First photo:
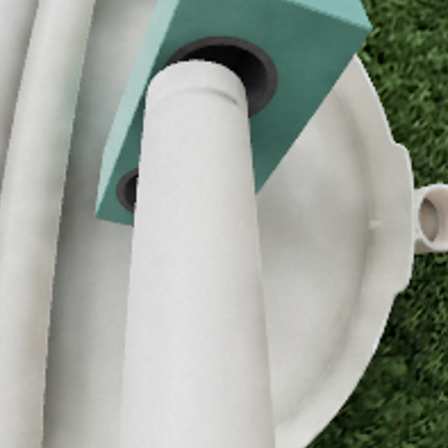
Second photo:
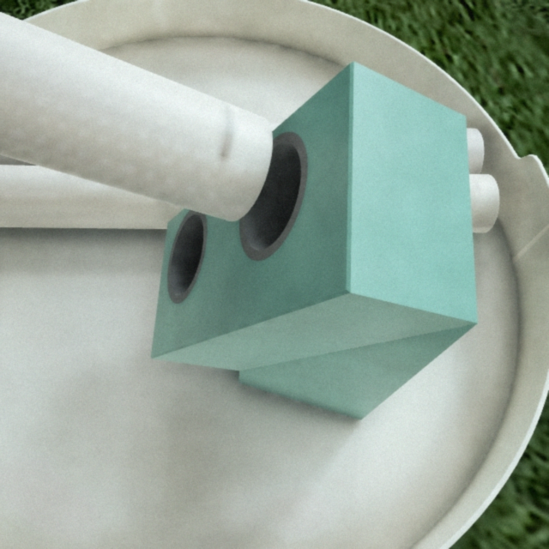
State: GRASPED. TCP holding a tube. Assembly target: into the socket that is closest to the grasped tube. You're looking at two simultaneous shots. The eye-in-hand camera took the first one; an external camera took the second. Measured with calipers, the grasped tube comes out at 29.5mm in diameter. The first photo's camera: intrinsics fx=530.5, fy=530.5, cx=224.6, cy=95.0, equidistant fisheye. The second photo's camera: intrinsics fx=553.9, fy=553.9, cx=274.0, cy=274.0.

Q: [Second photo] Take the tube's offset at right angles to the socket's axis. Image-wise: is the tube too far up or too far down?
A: Too far up
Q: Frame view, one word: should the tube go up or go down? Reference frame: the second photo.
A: down
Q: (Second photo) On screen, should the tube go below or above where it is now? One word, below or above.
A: below
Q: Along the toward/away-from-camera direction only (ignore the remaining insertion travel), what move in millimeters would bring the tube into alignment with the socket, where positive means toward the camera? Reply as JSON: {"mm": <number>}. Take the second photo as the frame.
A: {"mm": 5}
